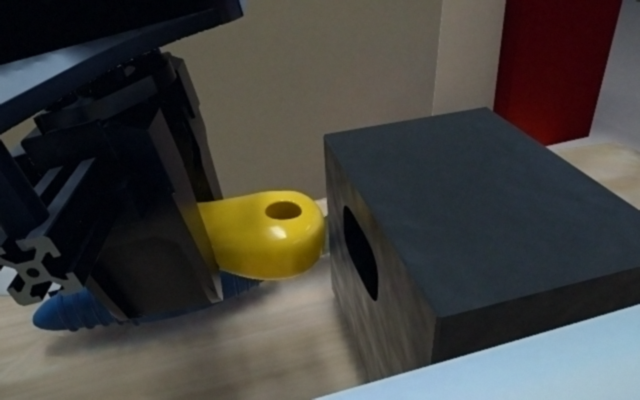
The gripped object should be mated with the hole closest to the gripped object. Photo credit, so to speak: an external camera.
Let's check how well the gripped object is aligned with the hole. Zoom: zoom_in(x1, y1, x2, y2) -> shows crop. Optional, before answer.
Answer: zoom_in(200, 110, 420, 330)
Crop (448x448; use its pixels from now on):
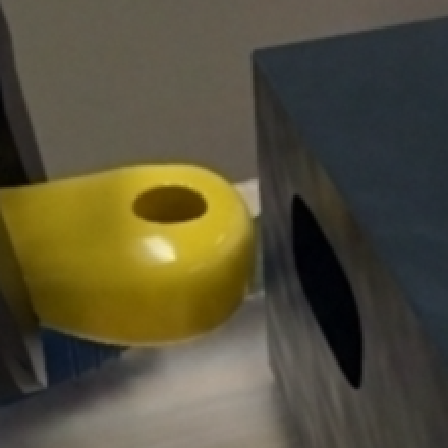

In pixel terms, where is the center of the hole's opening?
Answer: [324, 287]

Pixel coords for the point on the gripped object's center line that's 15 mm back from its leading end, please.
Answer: [144, 250]

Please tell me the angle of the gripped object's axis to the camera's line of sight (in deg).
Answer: 85

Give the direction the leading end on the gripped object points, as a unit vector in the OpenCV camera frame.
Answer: [1.00, -0.05, 0.09]

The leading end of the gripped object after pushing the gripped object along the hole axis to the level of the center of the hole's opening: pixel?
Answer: [306, 233]

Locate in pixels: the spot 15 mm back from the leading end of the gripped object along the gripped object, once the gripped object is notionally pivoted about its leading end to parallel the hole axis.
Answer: [146, 267]

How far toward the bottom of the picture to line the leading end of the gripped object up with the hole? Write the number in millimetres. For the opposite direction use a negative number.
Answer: +7.6

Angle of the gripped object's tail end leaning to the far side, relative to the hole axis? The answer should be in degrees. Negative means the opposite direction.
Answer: +5

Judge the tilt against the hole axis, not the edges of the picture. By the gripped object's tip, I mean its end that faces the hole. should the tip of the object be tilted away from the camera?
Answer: yes
